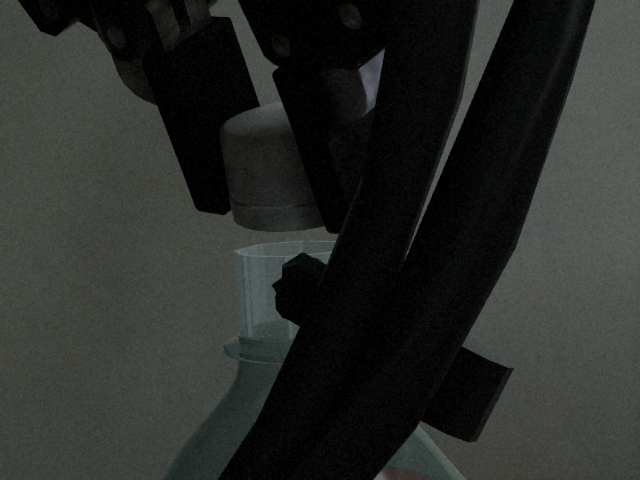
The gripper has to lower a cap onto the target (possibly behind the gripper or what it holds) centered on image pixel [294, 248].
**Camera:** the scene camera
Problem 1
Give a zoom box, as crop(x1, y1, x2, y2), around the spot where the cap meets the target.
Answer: crop(160, 80, 430, 350)
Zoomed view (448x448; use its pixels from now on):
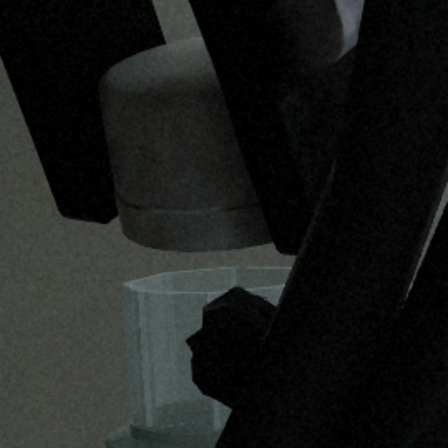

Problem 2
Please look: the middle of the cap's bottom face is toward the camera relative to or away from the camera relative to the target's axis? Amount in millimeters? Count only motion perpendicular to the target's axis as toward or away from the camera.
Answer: away, 0.5 mm

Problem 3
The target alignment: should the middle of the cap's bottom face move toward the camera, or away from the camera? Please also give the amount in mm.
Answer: toward, 0.5 mm

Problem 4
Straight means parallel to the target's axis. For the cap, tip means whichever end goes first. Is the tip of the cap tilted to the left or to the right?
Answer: The tip is tilted to the right.

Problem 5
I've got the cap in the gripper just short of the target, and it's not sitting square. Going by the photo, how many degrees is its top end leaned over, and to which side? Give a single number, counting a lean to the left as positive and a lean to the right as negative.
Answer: 6°

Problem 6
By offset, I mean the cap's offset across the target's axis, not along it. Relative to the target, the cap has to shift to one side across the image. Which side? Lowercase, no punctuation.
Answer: left

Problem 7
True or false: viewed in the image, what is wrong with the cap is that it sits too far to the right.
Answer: True

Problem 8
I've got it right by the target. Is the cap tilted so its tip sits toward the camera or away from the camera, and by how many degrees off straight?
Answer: Tip away from the camera, 12°
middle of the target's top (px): (222, 279)
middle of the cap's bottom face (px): (242, 210)
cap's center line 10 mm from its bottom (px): (229, 135)
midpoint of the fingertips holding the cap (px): (240, 203)
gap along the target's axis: 8.6 mm
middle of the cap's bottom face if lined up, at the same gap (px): (218, 211)
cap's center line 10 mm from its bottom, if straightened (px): (237, 131)
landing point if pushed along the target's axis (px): (245, 277)
